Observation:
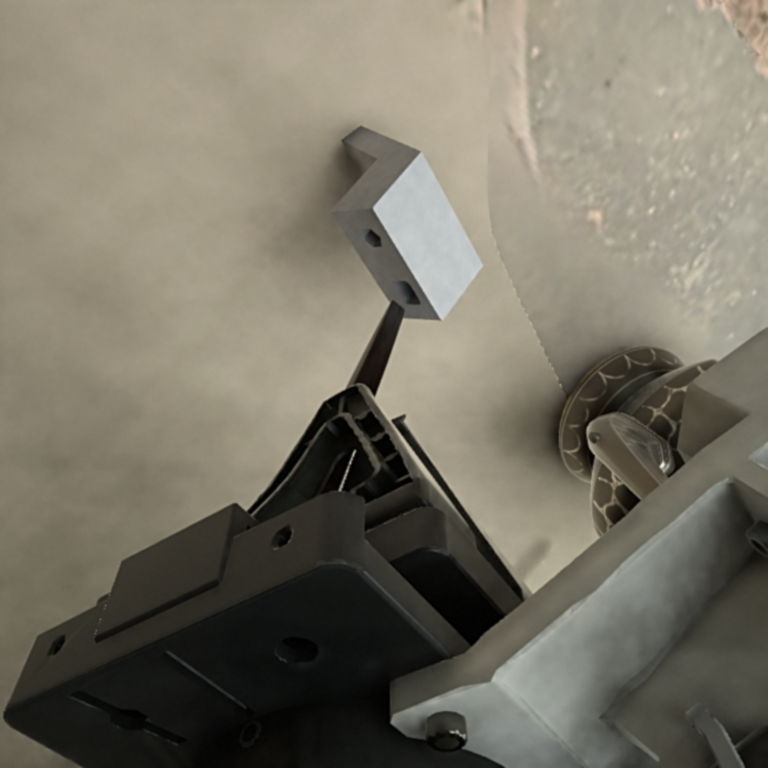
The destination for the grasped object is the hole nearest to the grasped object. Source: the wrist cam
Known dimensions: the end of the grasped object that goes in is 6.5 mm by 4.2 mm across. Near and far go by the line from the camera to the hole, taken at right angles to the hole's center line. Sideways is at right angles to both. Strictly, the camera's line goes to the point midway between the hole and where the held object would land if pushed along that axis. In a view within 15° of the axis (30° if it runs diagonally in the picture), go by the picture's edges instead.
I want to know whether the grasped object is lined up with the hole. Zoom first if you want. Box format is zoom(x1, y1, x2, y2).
zoom(310, 260, 440, 390)
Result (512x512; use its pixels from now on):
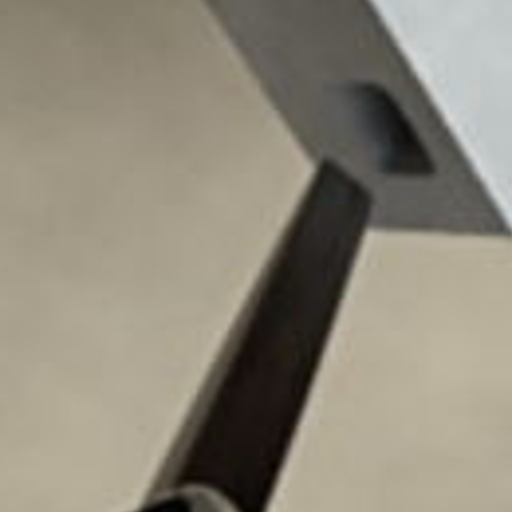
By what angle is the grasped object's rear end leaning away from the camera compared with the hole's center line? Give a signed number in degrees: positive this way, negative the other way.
-13
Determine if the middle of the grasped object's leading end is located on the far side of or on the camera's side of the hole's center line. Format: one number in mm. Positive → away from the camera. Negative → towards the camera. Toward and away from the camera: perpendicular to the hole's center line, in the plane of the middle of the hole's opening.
2.8
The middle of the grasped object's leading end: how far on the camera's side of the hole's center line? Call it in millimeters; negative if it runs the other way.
-2.8
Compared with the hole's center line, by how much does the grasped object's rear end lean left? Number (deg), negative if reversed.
-11
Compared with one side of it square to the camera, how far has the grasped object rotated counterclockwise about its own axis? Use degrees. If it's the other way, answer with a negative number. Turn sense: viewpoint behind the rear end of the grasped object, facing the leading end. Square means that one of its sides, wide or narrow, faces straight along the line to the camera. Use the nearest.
-22
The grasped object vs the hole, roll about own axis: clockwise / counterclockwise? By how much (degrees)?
Counterclockwise, 21°
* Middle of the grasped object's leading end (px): (348, 177)
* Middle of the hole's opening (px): (379, 129)
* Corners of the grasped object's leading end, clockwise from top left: (318, 159), (327, 153), (379, 195), (369, 201)
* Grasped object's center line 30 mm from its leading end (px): (226, 458)
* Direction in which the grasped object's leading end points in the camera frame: [0.31, -0.75, 0.59]
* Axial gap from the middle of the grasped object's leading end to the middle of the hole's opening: 3.6 mm
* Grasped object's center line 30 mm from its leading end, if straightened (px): (134, 452)
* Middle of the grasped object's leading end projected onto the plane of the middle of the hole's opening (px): (372, 146)
